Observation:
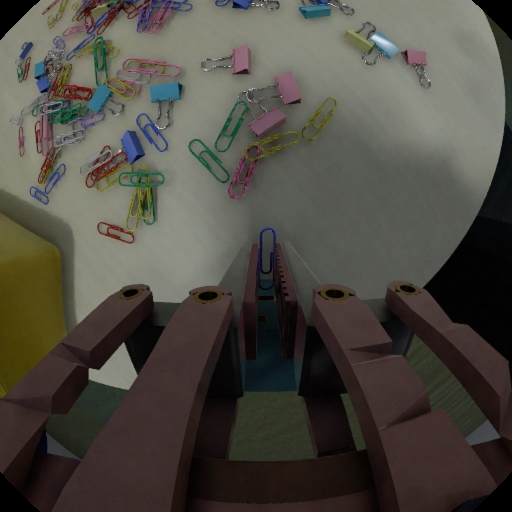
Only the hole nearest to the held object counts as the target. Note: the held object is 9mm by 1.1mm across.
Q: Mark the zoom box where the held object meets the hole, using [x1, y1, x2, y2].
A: [220, 230, 320, 330]
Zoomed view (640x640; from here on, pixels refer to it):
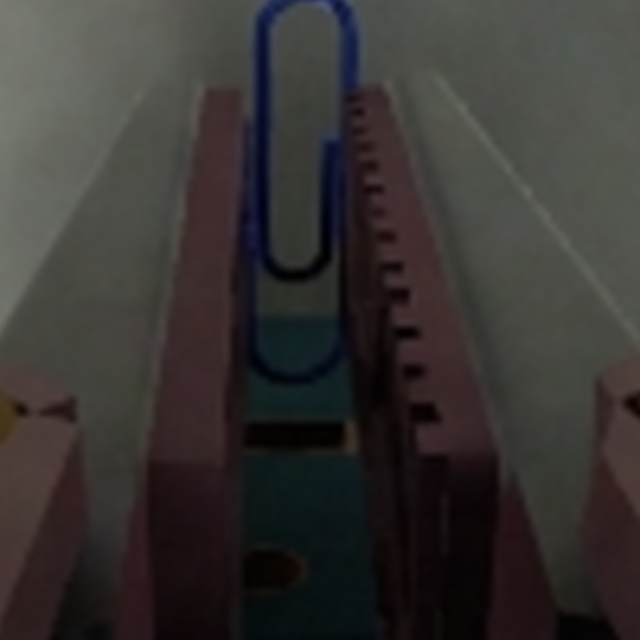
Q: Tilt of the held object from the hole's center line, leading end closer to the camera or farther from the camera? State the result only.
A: Farther
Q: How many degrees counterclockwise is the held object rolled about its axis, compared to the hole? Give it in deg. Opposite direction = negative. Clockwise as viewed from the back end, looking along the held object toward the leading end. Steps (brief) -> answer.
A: Across its leading end, its midline runs from (256, 388) to (337, 380)
Matched to the hole, that would run from (256, 384) to (337, 384)
So it's rolled about 9° counterclockwise
So: 9
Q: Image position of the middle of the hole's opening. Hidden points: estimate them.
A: (268, 436)
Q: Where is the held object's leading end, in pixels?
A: (297, 384)
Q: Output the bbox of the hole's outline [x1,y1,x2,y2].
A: [183, 421, 351, 451]
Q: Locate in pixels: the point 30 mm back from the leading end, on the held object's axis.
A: (295, 32)
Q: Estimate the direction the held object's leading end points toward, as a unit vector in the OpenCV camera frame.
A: [0.02, 0.90, 0.44]
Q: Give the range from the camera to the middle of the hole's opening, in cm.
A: 12.1 cm
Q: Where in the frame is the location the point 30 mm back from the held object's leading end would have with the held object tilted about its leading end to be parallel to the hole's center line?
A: (297, 13)
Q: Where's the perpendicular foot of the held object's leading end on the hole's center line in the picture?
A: (267, 384)
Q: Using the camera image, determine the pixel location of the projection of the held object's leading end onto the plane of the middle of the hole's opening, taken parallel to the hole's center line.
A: (296, 435)
